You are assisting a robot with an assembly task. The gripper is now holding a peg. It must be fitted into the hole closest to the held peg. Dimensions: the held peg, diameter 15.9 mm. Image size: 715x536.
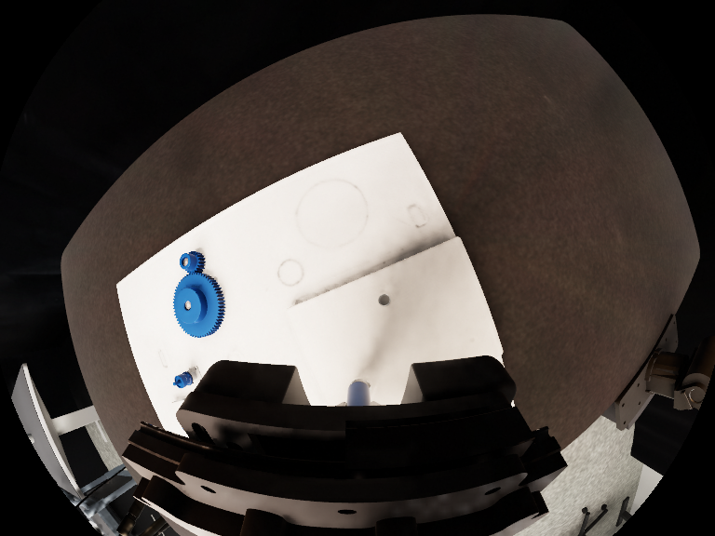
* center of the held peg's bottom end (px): [358, 390]
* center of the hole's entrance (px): [360, 388]
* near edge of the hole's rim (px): [361, 378]
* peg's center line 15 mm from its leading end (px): [358, 400]
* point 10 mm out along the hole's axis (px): [359, 393]
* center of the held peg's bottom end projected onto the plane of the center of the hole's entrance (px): [359, 382]

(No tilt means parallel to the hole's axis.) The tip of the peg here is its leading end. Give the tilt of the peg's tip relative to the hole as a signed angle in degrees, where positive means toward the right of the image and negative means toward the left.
-4°

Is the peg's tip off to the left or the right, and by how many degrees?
The left, 4°

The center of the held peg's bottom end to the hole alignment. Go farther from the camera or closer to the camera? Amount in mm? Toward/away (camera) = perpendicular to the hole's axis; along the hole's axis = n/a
5.2 mm farther

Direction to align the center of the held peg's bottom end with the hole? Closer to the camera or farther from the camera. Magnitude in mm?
5.2 mm farther
